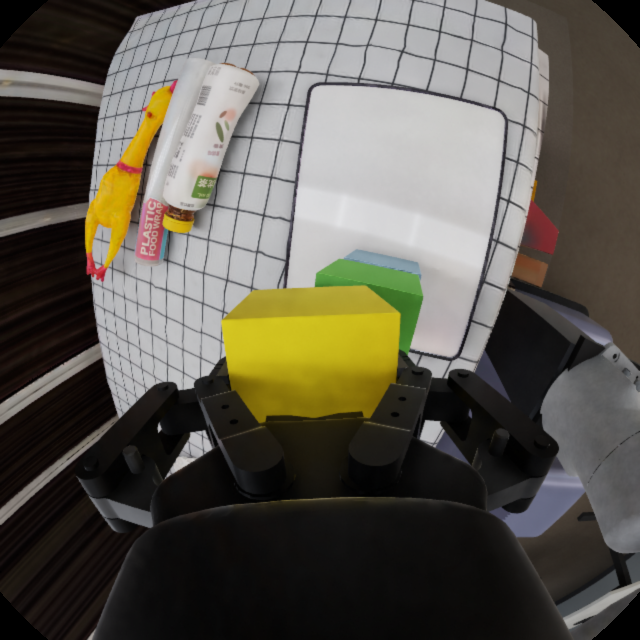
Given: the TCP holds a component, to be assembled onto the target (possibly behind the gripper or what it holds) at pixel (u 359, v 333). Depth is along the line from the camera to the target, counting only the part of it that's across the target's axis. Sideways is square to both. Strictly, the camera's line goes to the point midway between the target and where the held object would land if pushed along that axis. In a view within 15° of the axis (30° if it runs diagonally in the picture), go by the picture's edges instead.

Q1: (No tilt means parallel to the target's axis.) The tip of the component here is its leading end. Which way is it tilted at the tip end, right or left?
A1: left
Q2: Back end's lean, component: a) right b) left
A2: a
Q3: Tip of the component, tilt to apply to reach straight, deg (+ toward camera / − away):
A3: 13°
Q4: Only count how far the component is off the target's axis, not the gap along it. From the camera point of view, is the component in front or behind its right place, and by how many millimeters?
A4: Behind, 13.9 mm
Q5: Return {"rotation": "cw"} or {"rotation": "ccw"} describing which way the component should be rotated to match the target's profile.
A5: {"rotation": "cw"}
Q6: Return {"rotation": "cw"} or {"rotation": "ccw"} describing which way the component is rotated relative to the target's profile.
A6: {"rotation": "ccw"}
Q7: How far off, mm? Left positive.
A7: 24.9 mm
